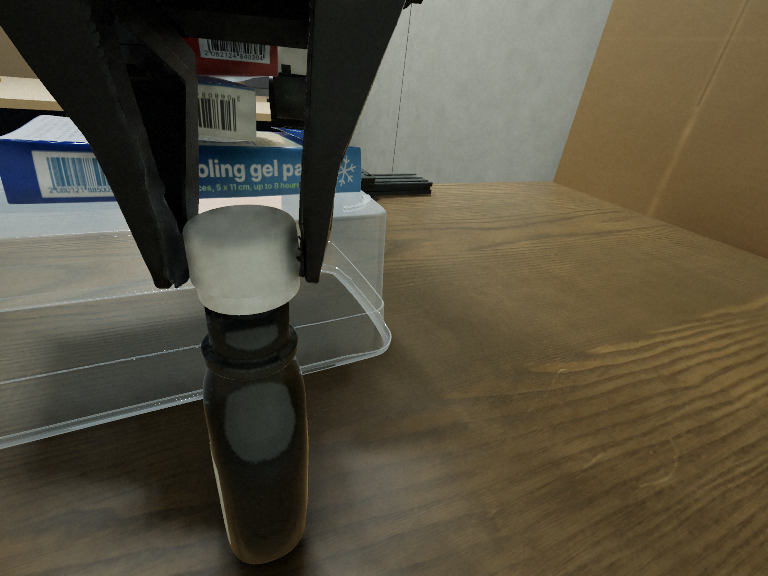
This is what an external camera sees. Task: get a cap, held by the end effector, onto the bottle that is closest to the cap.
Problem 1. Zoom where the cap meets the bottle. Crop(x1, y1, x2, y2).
crop(180, 190, 340, 350)
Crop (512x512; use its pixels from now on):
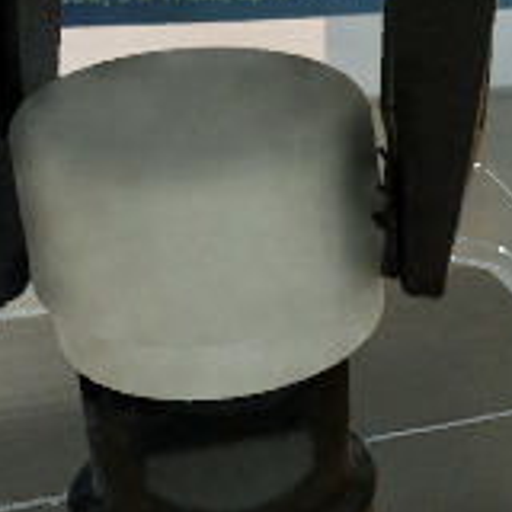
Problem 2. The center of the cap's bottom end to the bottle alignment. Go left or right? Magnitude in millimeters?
left, 1 mm
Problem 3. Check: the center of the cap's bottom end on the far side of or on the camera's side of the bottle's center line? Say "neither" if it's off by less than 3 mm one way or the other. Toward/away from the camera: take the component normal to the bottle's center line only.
neither
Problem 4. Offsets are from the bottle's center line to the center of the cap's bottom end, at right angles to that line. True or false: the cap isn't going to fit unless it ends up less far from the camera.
True
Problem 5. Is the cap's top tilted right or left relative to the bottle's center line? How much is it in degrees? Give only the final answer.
left, 4 degrees
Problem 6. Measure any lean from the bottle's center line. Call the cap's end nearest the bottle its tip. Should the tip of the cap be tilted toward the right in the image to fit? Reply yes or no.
no
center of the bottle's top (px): [217, 352]
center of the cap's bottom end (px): [227, 312]
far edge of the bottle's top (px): [212, 290]
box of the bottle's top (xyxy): [77, 290, 349, 426]
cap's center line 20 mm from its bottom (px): [195, 113]
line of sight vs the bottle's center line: 58 degrees
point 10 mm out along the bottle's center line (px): [209, 258]
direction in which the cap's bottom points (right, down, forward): [-0.05, 0.85, 0.52]
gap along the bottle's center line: 4 mm
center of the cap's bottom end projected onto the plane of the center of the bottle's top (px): [229, 344]
